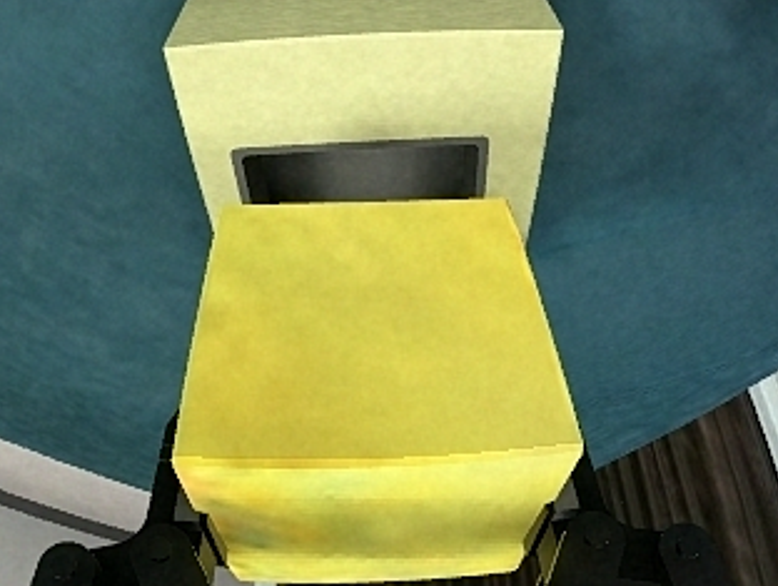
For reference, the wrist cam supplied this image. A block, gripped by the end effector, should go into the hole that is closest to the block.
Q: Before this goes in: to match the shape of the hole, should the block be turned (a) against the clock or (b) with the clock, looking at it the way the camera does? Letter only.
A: a
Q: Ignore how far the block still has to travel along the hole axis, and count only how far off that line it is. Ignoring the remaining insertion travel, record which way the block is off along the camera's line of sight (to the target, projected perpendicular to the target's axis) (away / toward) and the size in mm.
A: Toward, 16 mm
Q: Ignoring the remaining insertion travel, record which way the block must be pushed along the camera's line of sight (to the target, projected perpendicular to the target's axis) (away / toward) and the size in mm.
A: Away, 16 mm
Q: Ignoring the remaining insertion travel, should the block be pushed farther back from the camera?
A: Yes.
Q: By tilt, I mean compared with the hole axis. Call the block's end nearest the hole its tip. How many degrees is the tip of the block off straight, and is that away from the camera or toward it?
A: 4°, away from the camera
